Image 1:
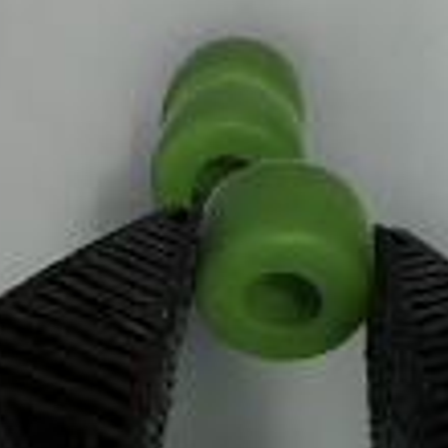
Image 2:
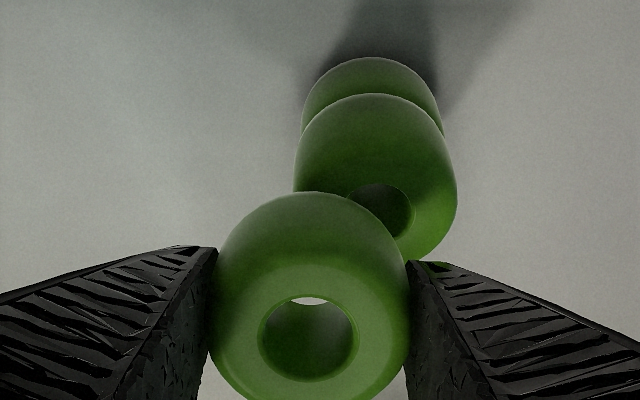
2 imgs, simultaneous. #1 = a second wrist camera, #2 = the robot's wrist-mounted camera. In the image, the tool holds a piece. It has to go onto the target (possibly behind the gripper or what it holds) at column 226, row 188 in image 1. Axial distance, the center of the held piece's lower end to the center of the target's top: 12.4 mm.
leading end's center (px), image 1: (286, 219)
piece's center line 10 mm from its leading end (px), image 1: (284, 261)
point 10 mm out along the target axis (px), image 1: (221, 215)
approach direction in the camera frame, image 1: [0.00, -0.32, 0.95]
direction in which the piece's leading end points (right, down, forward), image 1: [0.01, -0.52, 0.85]
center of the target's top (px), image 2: (376, 215)
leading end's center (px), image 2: (310, 269)
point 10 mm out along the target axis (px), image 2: (380, 253)
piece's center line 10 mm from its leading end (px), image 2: (309, 303)
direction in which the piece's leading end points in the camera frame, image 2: [0.00, -0.38, 0.93]
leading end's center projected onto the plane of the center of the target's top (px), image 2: (310, 221)
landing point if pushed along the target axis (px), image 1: (289, 185)
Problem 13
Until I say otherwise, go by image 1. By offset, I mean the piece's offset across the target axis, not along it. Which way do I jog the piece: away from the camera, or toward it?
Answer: away
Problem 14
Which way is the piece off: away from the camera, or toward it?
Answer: toward
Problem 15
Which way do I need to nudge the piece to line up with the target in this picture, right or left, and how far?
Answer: Left, 10.7 mm
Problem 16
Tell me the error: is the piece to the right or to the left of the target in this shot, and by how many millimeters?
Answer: To the right, 10.7 millimeters
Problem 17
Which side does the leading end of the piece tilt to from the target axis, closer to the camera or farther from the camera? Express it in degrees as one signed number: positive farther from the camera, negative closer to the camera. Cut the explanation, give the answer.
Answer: -12.6
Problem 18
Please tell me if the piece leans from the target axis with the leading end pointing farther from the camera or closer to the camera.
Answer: closer
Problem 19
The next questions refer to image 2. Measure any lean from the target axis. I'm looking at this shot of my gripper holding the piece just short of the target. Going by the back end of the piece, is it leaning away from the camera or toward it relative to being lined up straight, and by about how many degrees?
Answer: Toward the camera, 12.6°
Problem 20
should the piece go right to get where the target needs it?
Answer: yes
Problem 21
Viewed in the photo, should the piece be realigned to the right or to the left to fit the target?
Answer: Right
